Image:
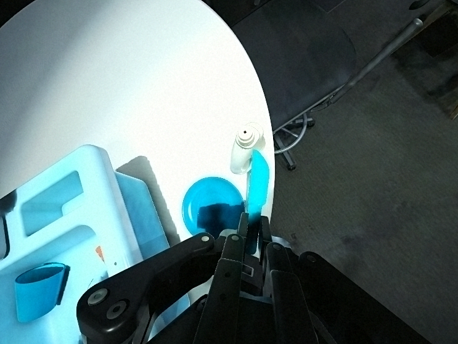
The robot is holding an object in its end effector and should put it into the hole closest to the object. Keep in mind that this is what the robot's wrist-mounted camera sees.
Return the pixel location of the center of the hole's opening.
(243, 268)
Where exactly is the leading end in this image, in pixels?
(249, 253)
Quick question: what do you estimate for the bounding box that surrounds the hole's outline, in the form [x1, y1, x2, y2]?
[233, 261, 252, 275]
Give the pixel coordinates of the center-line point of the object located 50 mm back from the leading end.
(254, 209)
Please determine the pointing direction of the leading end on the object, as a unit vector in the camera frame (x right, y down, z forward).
[-0.07, 0.97, 0.24]
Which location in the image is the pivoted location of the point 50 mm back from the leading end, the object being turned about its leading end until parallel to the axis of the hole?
(263, 211)
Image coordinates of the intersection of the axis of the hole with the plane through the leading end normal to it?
(247, 253)
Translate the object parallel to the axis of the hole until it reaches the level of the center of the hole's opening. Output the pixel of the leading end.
(244, 268)
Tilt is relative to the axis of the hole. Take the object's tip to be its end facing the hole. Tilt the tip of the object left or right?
Left
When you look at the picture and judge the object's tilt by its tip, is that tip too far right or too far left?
The tip is too far right.
